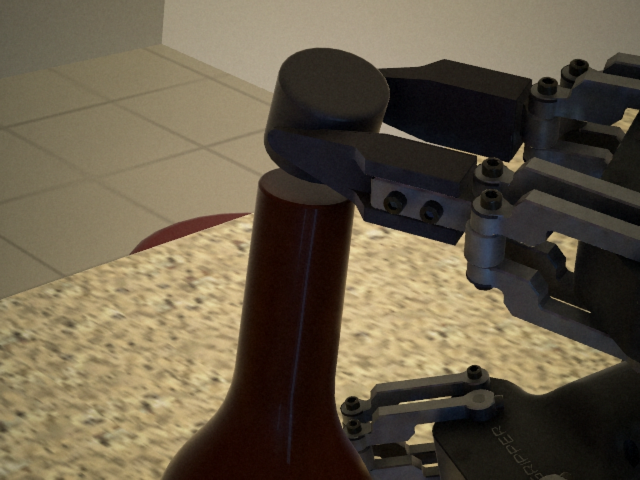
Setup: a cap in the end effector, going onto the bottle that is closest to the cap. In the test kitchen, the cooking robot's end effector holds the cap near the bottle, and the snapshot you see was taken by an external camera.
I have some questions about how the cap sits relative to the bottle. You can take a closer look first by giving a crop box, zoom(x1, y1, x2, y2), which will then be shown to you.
zoom(220, 20, 430, 230)
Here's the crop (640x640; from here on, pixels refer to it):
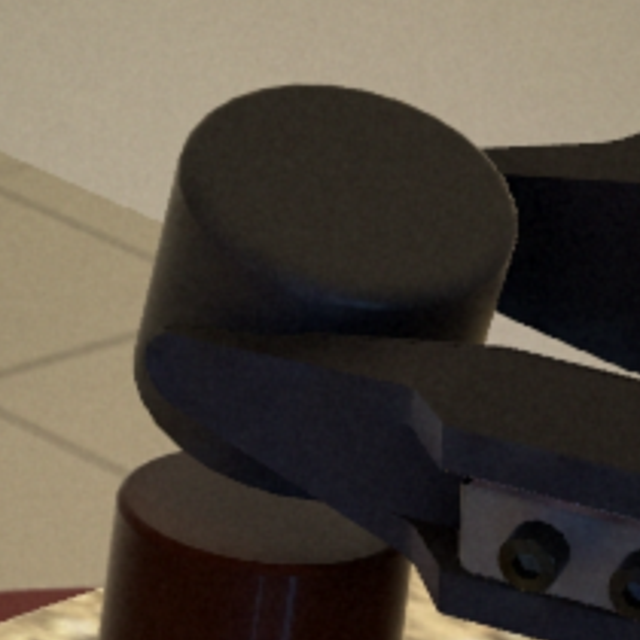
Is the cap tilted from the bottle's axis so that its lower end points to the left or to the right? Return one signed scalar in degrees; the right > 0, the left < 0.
-6
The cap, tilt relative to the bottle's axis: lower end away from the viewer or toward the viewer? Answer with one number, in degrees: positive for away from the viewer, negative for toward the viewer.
18
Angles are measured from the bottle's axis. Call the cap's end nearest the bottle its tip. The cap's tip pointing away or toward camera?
away
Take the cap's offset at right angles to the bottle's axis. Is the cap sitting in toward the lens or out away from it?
out
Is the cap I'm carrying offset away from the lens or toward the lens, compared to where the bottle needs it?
It's offset away from the lens.
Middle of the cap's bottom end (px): (297, 387)
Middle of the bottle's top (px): (267, 503)
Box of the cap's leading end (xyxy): [133, 278, 459, 501]
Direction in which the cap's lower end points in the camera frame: [-0.20, 0.70, 0.68]
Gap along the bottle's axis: 10.4 mm
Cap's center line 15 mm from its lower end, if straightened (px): (316, 235)
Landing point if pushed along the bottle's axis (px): (285, 489)
